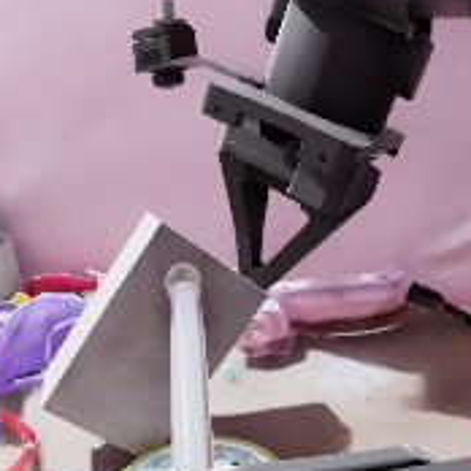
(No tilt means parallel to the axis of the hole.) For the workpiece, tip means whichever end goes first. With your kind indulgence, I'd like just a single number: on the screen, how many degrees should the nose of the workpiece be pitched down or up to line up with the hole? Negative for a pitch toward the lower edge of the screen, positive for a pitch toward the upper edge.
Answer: -25°
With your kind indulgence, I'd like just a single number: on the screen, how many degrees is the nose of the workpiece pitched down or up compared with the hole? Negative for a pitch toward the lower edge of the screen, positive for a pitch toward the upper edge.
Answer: +25°
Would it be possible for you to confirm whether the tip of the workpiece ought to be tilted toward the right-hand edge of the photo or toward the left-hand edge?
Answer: It ought to be tilted toward the left-hand edge.
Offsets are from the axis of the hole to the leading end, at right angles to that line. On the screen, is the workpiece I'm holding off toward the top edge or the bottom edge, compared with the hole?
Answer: bottom
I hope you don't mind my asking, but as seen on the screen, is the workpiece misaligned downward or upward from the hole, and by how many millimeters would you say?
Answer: Downward, 3.9 mm
